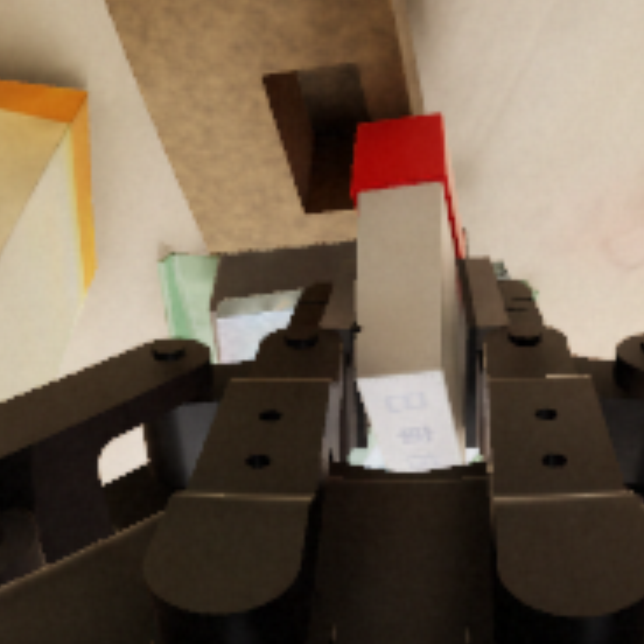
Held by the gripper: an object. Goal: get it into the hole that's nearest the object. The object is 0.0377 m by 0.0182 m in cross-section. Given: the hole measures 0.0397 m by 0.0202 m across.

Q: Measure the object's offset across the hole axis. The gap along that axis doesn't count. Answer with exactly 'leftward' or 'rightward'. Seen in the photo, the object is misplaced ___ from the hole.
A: rightward
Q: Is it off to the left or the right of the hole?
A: right
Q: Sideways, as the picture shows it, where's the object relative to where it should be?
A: Too far right
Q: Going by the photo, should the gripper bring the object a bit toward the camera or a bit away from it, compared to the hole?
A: A bit toward the camera, 9 mm.
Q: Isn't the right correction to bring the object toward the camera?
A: Yes
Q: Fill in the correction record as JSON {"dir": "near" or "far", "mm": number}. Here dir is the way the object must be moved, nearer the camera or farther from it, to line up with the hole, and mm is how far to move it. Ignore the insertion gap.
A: {"dir": "near", "mm": 9}
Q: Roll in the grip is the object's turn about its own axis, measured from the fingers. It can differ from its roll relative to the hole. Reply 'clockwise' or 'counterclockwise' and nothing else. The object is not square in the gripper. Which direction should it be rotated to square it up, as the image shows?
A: clockwise
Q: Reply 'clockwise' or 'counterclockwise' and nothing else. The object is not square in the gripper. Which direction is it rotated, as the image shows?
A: counterclockwise
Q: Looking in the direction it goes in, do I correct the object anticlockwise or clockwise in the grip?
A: clockwise
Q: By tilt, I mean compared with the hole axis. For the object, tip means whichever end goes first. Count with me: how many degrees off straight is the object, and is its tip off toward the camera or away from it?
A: 4 degrees, away from the camera.
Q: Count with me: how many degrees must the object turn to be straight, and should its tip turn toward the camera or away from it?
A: 4 degrees, toward the camera.
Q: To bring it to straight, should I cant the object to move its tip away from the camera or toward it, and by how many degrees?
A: Tip toward the camera, 4°
